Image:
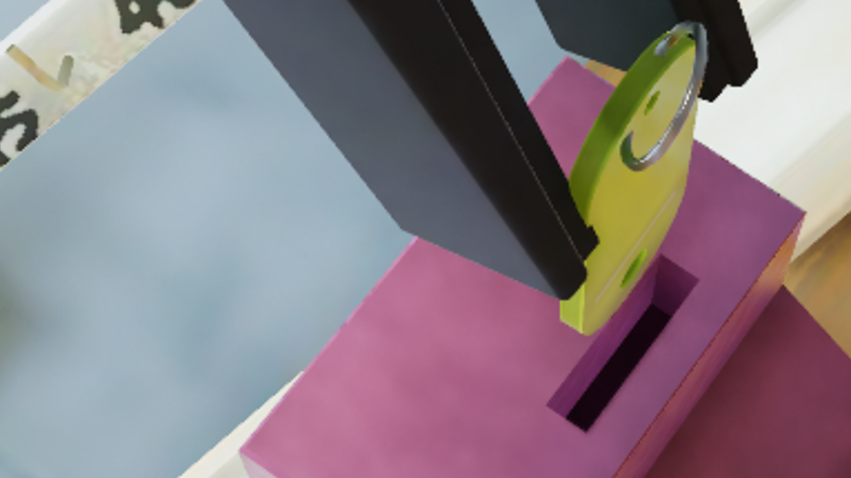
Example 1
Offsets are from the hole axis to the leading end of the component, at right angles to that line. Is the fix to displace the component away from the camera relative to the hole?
No
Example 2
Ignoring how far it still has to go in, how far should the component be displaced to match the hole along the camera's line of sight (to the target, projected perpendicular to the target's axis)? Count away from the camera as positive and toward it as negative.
-1.4 mm
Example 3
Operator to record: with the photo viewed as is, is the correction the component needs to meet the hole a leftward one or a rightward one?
Rightward
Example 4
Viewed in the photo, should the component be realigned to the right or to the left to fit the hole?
Right
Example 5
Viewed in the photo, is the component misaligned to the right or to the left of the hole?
Left
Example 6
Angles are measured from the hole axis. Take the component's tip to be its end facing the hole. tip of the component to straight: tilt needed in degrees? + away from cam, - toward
+2°
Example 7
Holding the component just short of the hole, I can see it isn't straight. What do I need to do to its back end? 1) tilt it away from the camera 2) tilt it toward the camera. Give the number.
2
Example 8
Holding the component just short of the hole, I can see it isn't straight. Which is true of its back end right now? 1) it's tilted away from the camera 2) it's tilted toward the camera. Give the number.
1
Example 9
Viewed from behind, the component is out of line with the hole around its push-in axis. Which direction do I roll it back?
Clockwise
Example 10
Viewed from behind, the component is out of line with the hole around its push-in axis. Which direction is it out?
Counterclockwise
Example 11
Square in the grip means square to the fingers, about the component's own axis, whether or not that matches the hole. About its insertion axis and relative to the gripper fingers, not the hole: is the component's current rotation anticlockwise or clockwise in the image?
anticlockwise
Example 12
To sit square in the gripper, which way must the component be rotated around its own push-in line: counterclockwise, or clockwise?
It must be rotated clockwise, by 3 degrees.
